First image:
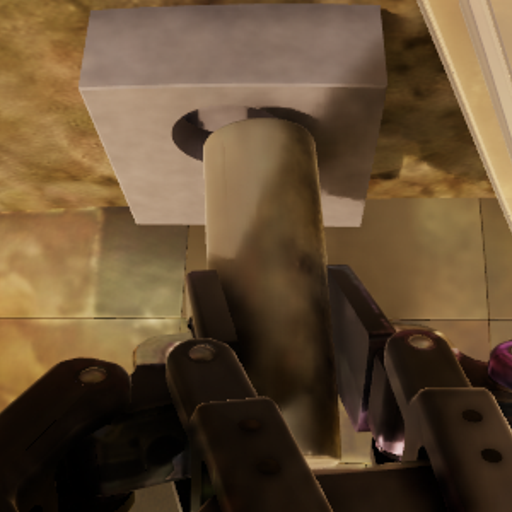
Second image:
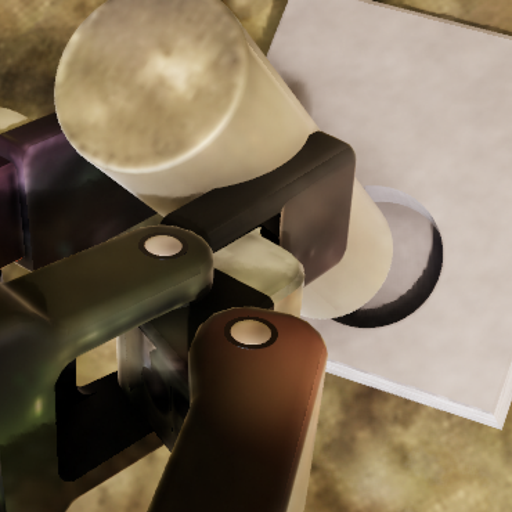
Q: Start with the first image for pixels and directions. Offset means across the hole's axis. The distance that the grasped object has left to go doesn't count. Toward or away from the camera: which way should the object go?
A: Away from the camera
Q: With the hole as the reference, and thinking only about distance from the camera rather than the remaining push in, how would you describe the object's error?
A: Closer to the camera than the target
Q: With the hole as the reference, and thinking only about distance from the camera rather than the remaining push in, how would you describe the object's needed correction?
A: Further from the camera
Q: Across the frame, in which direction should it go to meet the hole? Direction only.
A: left
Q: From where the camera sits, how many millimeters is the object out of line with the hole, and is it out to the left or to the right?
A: 6.9 mm, to the right
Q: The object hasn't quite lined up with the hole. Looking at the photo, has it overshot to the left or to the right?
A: It has overshot to the right.
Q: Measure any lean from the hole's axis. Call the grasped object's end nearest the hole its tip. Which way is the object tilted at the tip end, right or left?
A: Left
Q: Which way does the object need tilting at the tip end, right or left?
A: Right
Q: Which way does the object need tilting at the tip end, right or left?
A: Right
